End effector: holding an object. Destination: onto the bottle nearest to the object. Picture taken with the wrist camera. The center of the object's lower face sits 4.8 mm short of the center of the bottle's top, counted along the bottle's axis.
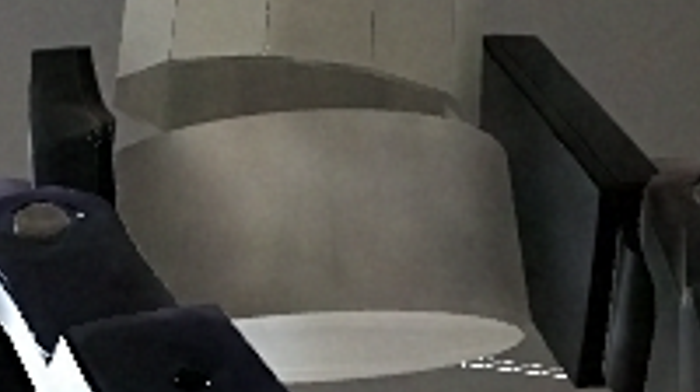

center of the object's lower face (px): (291, 174)
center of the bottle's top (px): (289, 116)
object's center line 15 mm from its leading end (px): (306, 316)
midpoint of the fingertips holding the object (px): (272, 119)
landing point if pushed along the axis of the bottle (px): (294, 131)
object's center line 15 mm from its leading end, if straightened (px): (280, 316)
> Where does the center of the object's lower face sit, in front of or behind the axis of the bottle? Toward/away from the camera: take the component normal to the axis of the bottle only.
behind
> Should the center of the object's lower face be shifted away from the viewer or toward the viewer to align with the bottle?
toward
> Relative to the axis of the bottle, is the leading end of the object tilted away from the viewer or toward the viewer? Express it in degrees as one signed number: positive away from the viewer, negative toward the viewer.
2
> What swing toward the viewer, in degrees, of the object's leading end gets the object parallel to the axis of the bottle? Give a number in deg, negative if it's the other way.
2
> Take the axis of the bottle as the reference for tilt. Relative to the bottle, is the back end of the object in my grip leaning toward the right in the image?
Yes
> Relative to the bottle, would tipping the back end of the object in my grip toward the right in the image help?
No
